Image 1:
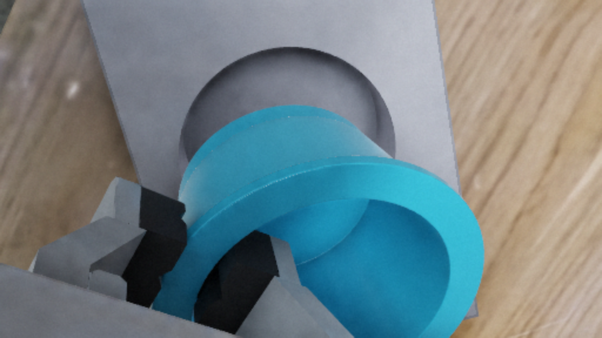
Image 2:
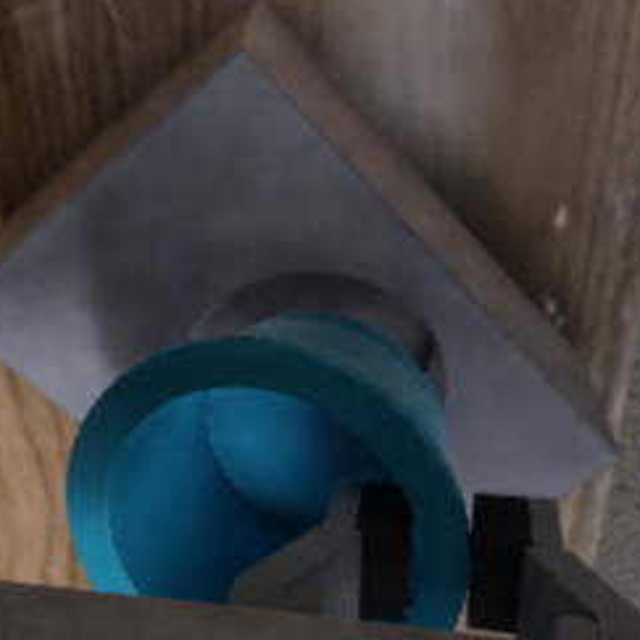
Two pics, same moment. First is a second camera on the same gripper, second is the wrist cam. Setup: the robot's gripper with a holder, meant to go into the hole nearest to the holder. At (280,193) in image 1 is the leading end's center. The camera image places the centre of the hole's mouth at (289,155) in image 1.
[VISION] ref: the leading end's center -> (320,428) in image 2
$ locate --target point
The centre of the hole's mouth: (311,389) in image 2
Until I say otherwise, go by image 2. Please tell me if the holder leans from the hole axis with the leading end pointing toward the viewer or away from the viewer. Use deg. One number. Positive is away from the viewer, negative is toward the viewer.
9
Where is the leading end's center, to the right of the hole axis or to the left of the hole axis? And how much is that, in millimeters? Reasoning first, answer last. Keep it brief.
Leading end at (320,428), hole at (311,389)
Gap along the axis ≈ 21.8 mm
Pushed straight in, it lands at (321,371)
Its miss has a component of 9.6 px to the right
Scale that way ≈ 4.19 px/mm
Offset = 9.6 / 4.19 = 2.3 mm
Final answer: 2.3 mm right
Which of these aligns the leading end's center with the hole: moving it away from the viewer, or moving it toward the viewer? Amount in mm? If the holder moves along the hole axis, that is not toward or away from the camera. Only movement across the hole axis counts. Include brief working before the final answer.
Image 2: leading end at (320,428), hole at (311,389)
Image 1: leading end at (280,193), hole at (289,155)
Let g be the gap along the axis, d the offset away from image 2's camera, and s the offset to the right in image 2
s ≈ 2.3 mm
In image 2 it looks 8.3 mm out along the axis: 0.58 g + 0.82 d - 0.01 s = 8.3
In image 1 it looks 8.9 mm out along the axis: 0.33 g - 0.64 d - 0.69 s = 8.9
Solving: g = 21.7 mm, d = -5.2 mm
Final answer: 5.2 mm away
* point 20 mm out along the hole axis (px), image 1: (296,178)
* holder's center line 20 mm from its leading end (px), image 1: (299,241)
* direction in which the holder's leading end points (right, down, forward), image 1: [-0.26, -0.55, 0.79]
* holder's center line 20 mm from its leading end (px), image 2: (294,474)
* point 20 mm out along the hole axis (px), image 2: (310,441)
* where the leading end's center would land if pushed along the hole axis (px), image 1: (273,167)
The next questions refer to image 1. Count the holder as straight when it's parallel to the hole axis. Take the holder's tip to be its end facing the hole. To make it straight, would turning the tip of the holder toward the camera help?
No
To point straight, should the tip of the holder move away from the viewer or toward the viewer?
away
